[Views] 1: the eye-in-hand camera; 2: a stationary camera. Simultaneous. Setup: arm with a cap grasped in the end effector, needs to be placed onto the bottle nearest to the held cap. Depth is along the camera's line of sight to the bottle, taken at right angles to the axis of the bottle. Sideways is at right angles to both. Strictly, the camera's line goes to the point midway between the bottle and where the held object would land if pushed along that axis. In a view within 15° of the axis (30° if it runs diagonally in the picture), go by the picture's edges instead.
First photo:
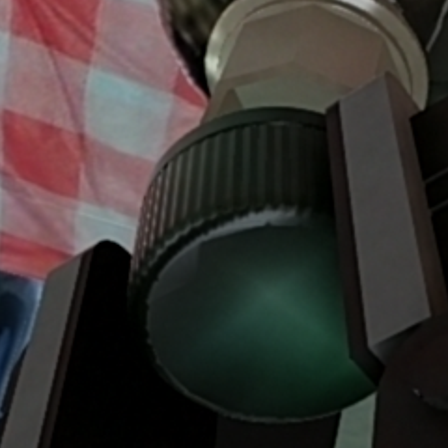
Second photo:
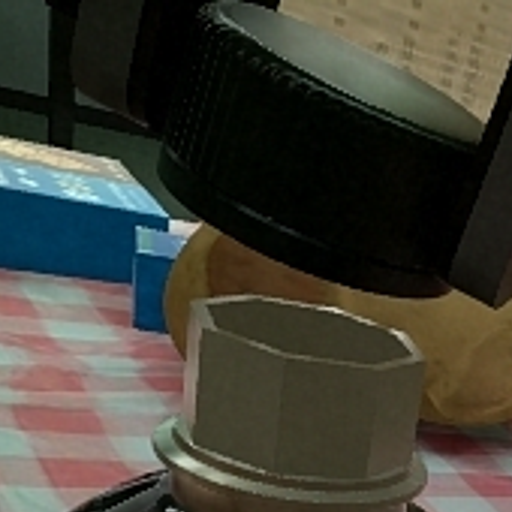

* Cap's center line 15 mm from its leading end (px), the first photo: (275, 310)
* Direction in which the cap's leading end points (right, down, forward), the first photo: [0.01, -0.58, 0.82]
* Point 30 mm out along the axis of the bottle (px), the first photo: (233, 330)
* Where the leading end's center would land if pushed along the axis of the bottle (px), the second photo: (305, 330)
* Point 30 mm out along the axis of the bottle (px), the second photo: (344, 50)
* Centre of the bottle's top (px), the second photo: (312, 330)
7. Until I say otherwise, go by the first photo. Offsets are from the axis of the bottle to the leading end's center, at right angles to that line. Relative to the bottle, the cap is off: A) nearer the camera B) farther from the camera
B
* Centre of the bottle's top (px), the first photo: (292, 150)
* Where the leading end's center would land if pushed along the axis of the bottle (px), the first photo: (295, 158)
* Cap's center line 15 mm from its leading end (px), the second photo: (358, 96)
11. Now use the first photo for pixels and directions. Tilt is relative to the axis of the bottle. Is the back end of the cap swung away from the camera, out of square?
No
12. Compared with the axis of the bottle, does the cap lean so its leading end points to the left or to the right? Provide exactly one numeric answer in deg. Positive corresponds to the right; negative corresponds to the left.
-10
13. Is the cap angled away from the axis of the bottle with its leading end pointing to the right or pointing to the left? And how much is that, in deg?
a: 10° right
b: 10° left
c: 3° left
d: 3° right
b
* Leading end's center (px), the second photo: (316, 228)
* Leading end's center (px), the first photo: (275, 220)
